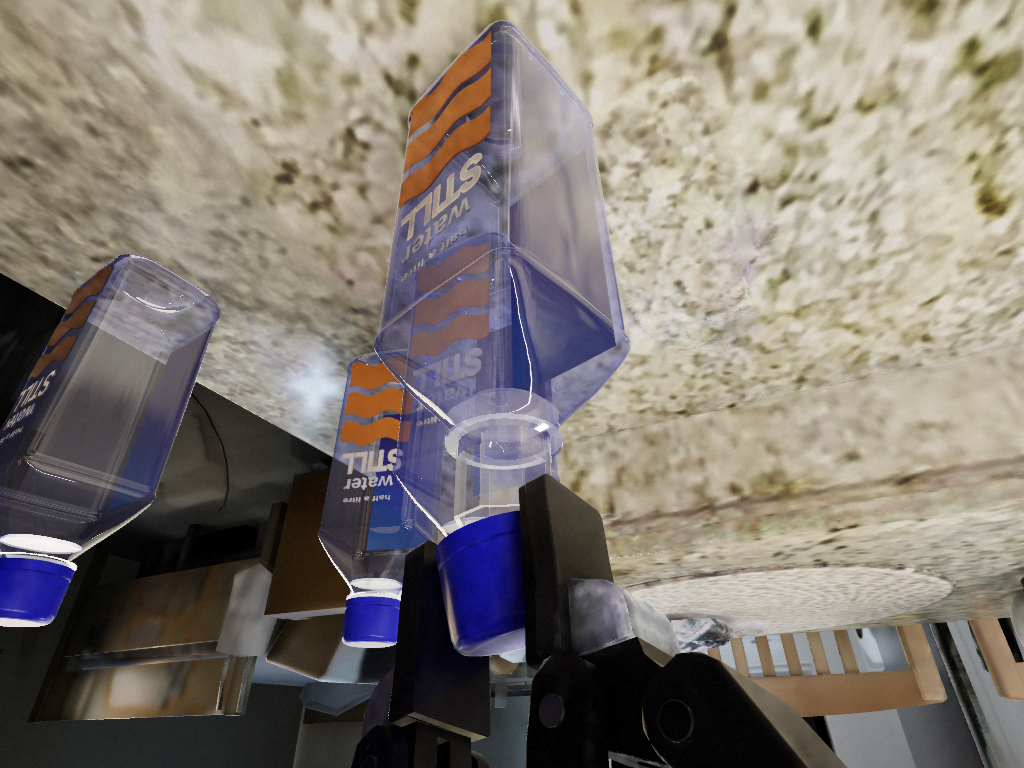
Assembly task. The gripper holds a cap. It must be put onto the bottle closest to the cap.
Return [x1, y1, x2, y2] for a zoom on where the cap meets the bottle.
[360, 450, 590, 680]
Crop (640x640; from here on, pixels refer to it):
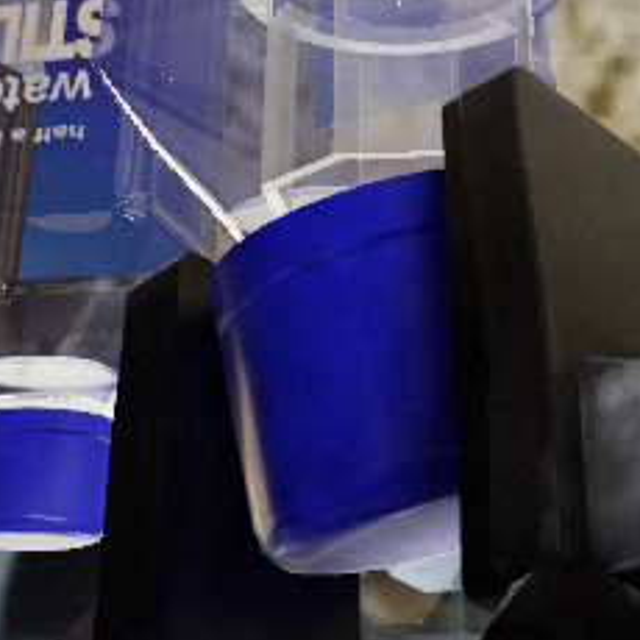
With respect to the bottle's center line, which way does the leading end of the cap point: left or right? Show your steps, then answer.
Leading end at (394, 245)
20 mm back along its center line: (452, 492)
If it were straight, that would be at (395, 501)
The difference has a component of 56.9 px right
At about 12.86 px/mm, that's 56.9 / 12.86 = 4.4 mm
Its rear end leans asin(4.4 / 20) = 13° that way, so its leading end points left
So: Left
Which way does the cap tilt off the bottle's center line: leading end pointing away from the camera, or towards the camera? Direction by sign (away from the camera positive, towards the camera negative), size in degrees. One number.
2
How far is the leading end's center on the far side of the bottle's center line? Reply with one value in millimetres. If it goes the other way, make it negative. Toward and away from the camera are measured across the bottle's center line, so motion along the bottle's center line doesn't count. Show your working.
Leading end at (394, 245), bottle at (403, 199)
Gap along the axis ≈ 5.7 mm
Pushed straight on, it lands at (394, 180)
Its miss has a component of 19.3 px towards the camera
Scale that way ≈ 3.74 px/mm
Offset = 19.3 / 3.74 = 5.2 mm
So: -5.2
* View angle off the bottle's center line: 72°
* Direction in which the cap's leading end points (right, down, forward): [-0.24, -0.80, 0.55]
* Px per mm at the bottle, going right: 11.1
